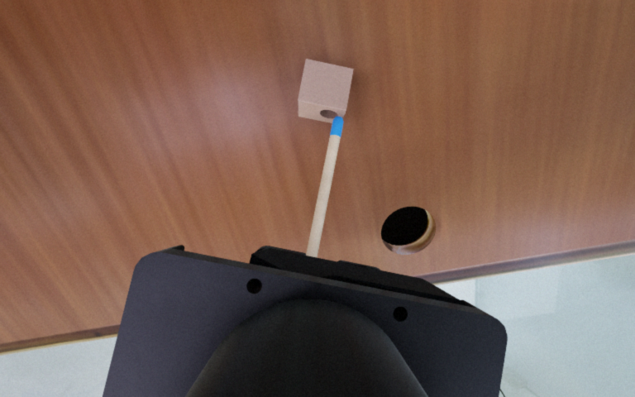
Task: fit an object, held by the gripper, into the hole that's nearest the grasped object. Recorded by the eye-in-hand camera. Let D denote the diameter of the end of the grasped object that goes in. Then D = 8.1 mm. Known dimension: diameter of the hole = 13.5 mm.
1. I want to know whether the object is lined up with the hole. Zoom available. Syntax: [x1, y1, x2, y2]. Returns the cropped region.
[290, 80, 390, 180]
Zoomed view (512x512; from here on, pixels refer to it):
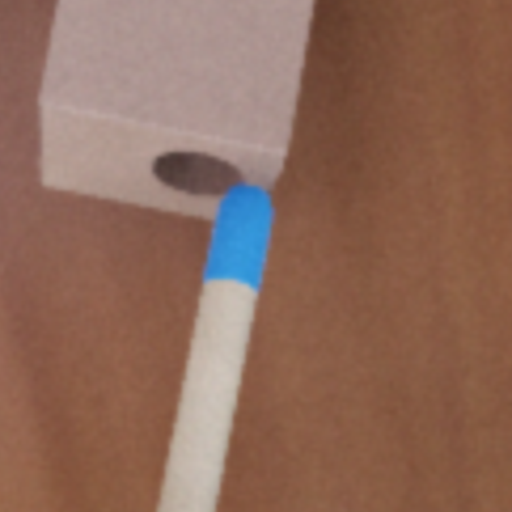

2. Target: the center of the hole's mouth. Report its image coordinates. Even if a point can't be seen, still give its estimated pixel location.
[197, 174]

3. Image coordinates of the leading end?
[249, 194]

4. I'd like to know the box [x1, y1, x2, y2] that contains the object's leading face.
[225, 182, 273, 206]

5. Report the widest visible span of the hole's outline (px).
94

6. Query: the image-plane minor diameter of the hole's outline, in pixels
42

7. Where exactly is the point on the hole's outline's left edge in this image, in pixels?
[151, 166]

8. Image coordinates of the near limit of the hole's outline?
[200, 152]

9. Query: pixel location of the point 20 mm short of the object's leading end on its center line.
[222, 327]

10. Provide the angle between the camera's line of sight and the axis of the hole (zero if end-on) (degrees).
65

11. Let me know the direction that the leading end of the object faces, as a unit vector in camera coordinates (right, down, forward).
[0.20, -0.97, 0.12]

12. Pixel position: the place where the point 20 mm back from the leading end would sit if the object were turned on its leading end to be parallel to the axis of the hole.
[225, 328]

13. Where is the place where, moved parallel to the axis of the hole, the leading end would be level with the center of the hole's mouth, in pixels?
[250, 185]
